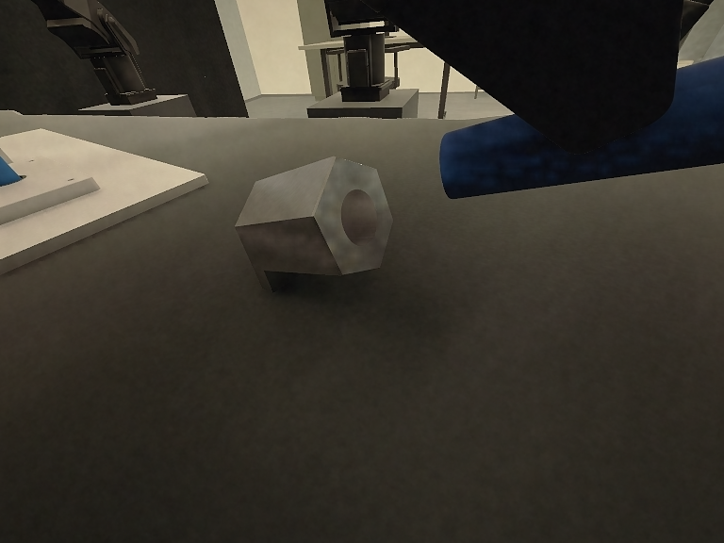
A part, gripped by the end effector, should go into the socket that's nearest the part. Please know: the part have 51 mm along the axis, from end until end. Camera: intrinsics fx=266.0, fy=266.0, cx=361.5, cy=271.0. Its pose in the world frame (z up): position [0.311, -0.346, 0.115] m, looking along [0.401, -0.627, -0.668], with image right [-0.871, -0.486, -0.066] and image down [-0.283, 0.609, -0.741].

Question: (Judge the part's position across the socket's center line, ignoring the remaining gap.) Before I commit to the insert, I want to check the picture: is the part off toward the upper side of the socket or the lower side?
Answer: It's off toward the upper side in the picture.

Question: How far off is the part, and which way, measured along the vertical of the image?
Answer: 9.2 mm toward the top

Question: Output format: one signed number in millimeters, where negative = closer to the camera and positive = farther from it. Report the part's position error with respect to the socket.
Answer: 3.0

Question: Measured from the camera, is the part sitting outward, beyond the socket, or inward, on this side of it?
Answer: Outward

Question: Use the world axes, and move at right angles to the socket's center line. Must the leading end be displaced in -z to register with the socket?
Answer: Yes

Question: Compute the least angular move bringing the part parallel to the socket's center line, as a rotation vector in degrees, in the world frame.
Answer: [-1, 2, -3]

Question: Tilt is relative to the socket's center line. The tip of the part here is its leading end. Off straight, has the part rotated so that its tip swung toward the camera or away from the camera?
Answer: Toward the camera

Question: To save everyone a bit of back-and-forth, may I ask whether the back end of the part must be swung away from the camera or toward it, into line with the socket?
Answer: Toward

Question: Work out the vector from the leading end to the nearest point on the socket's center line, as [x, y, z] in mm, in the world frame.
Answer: [-2.3, 6.0, -7.2]

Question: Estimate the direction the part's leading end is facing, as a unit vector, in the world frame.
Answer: [0.95, 0.02, -0.31]

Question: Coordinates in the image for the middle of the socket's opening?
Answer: (360, 218)

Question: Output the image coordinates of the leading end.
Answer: (445, 168)

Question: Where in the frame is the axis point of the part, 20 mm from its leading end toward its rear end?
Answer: (549, 147)

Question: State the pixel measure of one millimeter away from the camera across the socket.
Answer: 2.2

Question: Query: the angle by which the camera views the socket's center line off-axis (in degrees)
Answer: 51.1°

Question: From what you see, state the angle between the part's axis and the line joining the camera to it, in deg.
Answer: 72.7°

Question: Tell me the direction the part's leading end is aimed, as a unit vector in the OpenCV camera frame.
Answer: [-0.82, -0.03, 0.58]

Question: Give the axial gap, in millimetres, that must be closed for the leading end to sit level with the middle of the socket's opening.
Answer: 25.0 mm

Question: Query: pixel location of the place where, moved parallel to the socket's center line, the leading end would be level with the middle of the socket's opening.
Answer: (361, 185)
